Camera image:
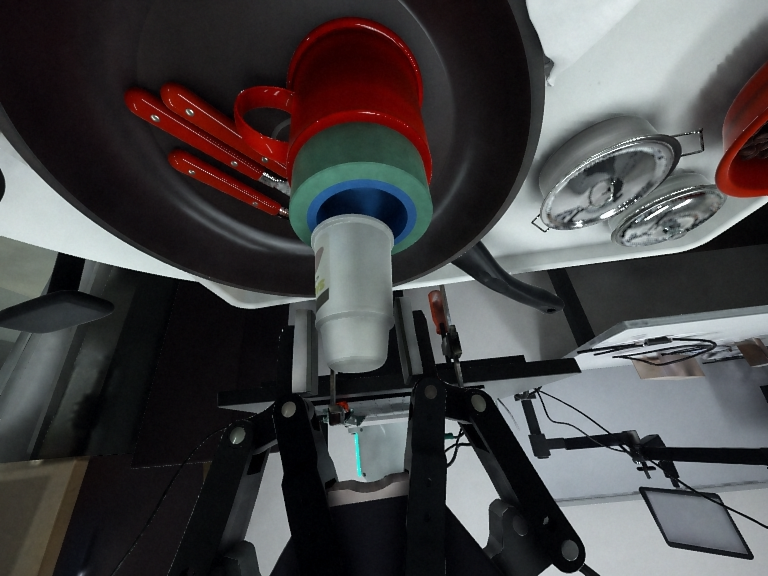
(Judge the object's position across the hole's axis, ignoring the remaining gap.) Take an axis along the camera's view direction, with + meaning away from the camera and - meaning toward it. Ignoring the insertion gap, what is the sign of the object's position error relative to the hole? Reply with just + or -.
+

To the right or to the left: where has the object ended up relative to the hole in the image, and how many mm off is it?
To the left, 6 mm

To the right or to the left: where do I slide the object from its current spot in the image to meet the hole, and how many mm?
To the right, 6 mm
